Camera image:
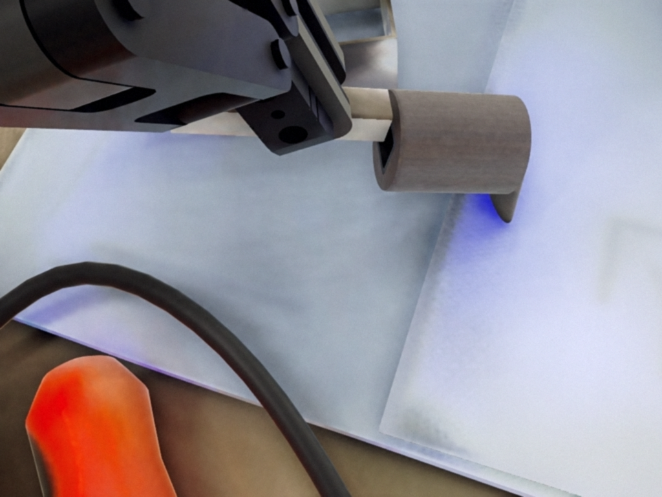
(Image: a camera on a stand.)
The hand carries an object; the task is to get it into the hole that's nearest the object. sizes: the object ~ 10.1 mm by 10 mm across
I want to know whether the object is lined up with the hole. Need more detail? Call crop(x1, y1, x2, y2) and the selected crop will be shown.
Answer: crop(290, 0, 490, 200)
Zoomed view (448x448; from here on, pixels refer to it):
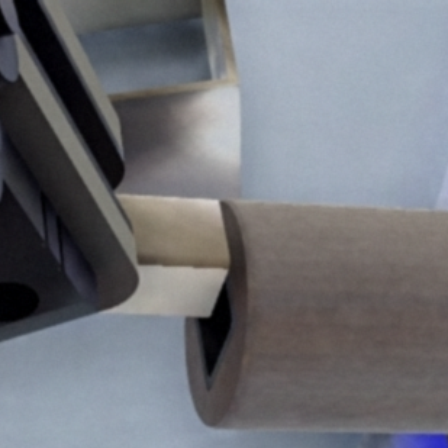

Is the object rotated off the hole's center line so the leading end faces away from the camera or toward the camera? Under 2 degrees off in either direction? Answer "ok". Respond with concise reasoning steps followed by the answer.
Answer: Leading end at [213, 259]
10 mm back along its center line: [129, 255]
If it were straight, that would be at [128, 255]
The difference has a component of 0.2 px toward the camera
At about 1.96 px/mm, that's 0.2 / 1.96 = 0.1 mm
Its rear end leans asin(0.1 / 10) = 1° that way, so its leading end points away from the camera
Answer: ok

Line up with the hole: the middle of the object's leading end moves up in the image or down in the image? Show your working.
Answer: Leading end at [213, 259], hole at [213, 315]
Gap along the axis ≈ 2.1 mm
Pushed straight in, it lands at [230, 260]
Its miss has a component of 55.9 px up in the image
Scale that way ≈ 8.59 px/mm
Offset = 55.9 / 8.59 = 6.5 mm
Answer: down

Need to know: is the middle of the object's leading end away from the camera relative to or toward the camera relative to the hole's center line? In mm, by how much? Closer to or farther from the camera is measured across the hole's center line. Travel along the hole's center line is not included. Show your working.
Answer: Leading end at [213, 259], hole at [213, 315]
Gap along the axis ≈ 2.1 mm
Pushed straight in, it lands at [230, 260]
Its miss has a component of 13.5 px toward the camera
Scale that way ≈ 2.38 px/mm
Offset = 13.5 / 2.38 = 5.7 mm
Answer: toward, 5.7 mm

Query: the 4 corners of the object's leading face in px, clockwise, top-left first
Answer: [217, 196], [230, 263], [208, 320], [196, 255]

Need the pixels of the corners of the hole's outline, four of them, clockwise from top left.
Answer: [218, 247], [232, 322], [208, 381], [196, 308]

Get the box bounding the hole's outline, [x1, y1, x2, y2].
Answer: [196, 247, 232, 381]

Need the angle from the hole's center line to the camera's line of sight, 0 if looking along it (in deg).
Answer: 74 degrees
